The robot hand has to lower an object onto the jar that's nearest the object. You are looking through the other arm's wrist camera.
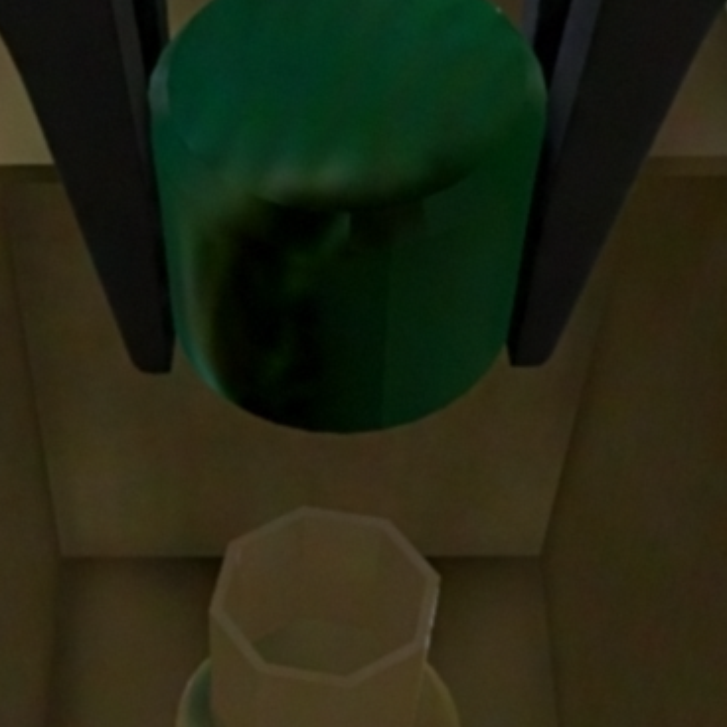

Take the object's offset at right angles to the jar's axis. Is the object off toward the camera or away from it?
away

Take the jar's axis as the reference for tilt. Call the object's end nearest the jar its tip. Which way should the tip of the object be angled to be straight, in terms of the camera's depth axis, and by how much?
Toward the camera, 8°

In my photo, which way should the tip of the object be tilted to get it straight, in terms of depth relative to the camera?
Toward the camera

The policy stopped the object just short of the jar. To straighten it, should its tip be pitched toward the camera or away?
Its tip should be pitched toward the camera.
